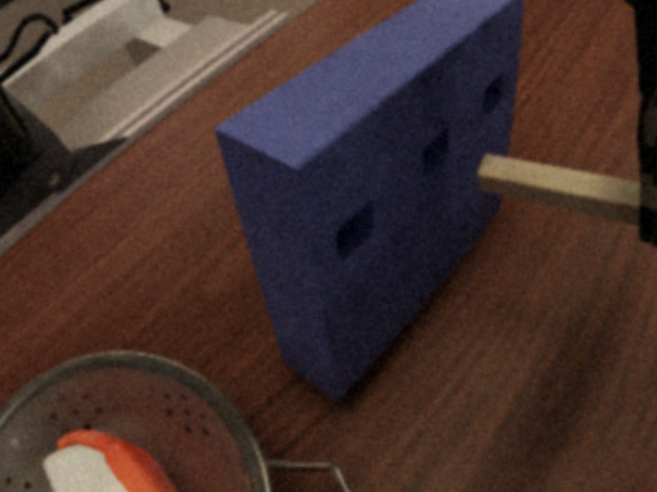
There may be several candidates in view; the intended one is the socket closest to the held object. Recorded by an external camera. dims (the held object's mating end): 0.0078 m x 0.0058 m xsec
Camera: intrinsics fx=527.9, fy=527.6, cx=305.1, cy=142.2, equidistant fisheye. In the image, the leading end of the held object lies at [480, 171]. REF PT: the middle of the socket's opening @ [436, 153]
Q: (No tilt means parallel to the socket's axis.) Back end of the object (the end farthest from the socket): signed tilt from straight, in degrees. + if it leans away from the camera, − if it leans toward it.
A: -9°
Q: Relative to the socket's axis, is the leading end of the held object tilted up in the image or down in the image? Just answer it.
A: Down
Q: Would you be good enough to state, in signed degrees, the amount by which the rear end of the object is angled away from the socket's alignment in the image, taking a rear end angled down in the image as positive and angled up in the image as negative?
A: -10°
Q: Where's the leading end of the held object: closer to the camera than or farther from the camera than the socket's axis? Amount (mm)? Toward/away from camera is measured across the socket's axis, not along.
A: 0.1 mm closer
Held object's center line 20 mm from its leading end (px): [557, 185]
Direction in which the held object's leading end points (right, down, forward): [-0.68, -0.12, 0.72]
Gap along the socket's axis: 12.8 mm
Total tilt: 14 degrees
